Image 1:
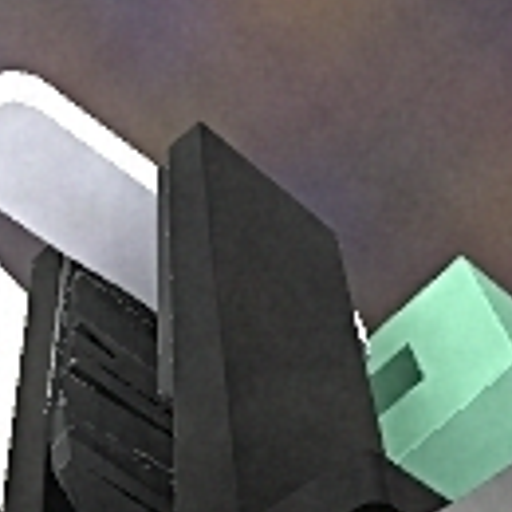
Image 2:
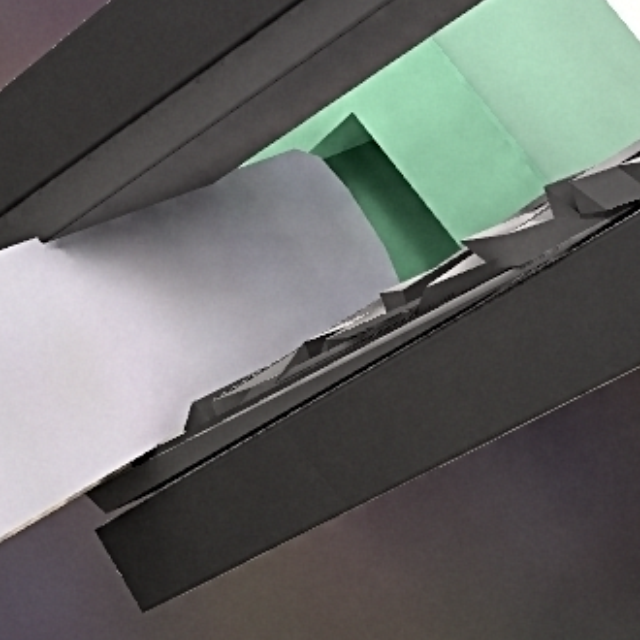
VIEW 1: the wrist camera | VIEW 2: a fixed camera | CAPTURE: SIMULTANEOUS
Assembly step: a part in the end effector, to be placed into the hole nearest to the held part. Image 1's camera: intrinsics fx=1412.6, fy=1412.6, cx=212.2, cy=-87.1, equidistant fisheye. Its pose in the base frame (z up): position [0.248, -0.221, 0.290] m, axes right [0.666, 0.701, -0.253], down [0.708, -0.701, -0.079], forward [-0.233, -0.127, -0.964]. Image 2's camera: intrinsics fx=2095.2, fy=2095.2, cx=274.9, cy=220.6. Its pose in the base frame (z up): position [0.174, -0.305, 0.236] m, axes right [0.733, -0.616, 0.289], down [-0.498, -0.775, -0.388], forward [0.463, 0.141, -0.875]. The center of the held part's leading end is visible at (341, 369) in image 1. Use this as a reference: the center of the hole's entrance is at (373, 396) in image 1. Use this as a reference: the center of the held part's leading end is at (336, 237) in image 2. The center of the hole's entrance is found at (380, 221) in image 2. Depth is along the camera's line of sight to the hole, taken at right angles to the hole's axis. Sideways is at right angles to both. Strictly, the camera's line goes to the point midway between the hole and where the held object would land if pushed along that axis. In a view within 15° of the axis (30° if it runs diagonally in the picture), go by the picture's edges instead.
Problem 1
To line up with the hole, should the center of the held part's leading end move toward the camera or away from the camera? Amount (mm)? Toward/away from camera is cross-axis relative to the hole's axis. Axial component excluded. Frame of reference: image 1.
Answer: 0 mm

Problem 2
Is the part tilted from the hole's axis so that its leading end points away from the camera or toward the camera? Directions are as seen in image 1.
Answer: Away

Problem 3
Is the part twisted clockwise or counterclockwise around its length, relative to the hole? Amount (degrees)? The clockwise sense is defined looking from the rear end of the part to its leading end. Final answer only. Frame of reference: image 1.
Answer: Clockwise, 6.7°

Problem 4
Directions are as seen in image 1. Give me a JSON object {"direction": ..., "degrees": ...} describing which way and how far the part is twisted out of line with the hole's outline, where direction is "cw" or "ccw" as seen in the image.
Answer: {"direction": "cw", "degrees": 6.7}

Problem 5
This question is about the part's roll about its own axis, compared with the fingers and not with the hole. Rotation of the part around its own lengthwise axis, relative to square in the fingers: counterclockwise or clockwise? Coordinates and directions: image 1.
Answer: Counterclockwise
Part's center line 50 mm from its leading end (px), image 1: (107, 208)
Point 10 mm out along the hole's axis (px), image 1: (332, 367)
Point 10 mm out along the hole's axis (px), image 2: (335, 243)
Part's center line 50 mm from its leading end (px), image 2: (53, 368)
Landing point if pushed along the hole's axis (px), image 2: (374, 219)
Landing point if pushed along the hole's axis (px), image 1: (375, 393)

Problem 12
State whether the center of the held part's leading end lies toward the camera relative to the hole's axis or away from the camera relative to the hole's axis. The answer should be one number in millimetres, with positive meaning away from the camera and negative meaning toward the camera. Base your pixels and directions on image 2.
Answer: 0

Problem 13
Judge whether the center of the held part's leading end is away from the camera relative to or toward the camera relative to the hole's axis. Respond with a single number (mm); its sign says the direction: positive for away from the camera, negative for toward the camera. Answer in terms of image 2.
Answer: 0
